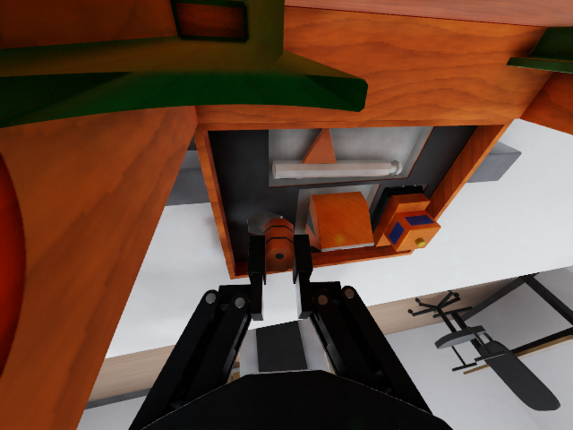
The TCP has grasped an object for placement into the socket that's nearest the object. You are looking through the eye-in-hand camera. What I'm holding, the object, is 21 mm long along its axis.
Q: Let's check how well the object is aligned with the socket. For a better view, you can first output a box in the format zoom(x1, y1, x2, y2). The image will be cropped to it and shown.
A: zoom(230, 190, 330, 290)
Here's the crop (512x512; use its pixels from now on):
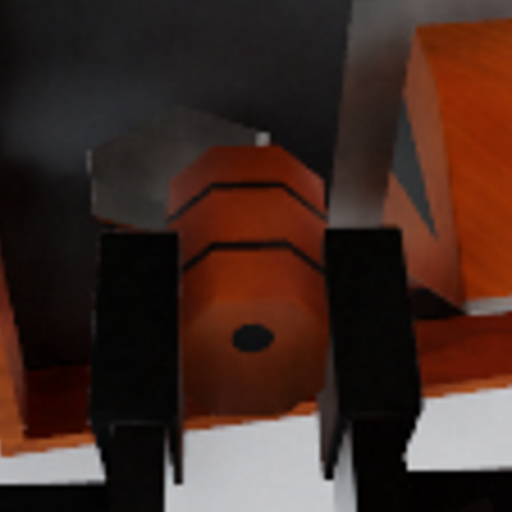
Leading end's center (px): (245, 201)
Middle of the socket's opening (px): (181, 179)
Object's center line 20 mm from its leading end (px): (251, 353)
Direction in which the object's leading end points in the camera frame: [-0.06, -0.59, 0.80]
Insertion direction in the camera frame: [-0.18, -0.68, 0.71]
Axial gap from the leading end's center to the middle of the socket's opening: 4.1 mm
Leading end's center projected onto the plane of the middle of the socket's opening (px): (239, 172)
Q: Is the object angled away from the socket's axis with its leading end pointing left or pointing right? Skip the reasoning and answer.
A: Right
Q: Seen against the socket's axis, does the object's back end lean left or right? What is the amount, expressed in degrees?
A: Left, 6°
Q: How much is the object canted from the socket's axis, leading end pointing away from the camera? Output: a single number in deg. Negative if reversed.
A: 8
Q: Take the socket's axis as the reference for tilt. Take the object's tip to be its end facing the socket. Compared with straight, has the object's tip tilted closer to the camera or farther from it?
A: Farther from the camera.
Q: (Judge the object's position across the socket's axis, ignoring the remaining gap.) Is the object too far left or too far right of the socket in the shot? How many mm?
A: Right, 5.9 mm
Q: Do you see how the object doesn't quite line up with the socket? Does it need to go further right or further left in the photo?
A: It needs to go further left.
